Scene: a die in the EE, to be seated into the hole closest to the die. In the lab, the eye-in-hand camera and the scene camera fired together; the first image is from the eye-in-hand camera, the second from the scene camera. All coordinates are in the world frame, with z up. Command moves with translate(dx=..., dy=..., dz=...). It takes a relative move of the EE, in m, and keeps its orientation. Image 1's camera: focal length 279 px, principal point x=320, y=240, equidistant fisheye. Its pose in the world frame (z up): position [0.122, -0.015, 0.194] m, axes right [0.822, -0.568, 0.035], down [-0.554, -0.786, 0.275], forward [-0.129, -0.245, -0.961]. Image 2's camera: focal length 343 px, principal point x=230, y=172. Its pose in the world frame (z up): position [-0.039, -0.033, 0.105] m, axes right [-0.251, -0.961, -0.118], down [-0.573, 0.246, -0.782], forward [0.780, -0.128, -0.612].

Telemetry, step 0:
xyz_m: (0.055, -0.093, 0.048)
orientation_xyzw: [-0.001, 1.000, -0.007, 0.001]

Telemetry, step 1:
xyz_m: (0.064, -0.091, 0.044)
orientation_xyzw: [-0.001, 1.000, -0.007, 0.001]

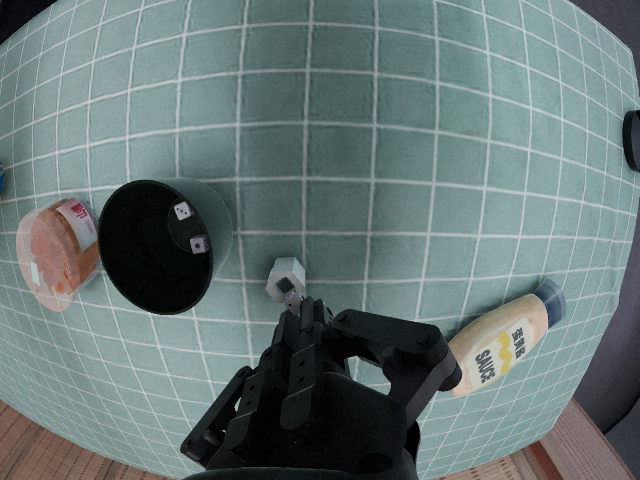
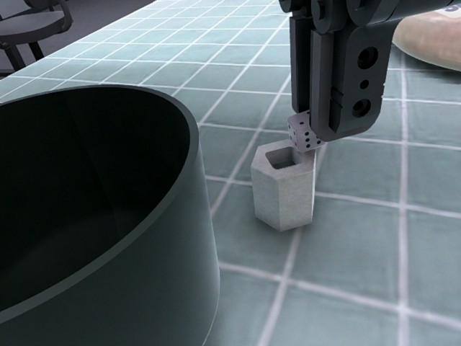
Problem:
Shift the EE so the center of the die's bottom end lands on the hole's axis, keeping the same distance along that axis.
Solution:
translate(dx=-0.002, dy=0.011, dz=0.000)

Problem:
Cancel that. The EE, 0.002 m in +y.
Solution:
translate(dx=0.000, dy=0.002, dz=0.000)

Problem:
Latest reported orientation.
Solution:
[-0.001, 1.000, -0.007, 0.001]
